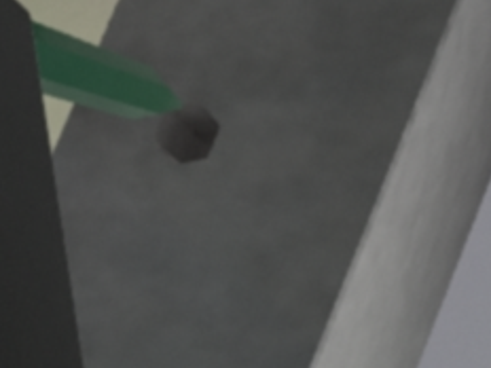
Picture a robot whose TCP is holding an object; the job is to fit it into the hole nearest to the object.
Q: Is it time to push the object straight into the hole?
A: No. Tilt the object's tail end 11° up in the image, pivoting on its leading end. Move the object 3 mm down in the image. Then slide it straight in.
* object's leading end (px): (179, 105)
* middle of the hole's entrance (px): (186, 132)
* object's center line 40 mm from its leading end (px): (81, 73)
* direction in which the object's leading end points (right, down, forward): [0.35, 0.10, 0.93]
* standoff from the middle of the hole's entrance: 2 mm
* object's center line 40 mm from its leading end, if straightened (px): (77, 7)
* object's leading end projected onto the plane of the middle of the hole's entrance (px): (184, 109)
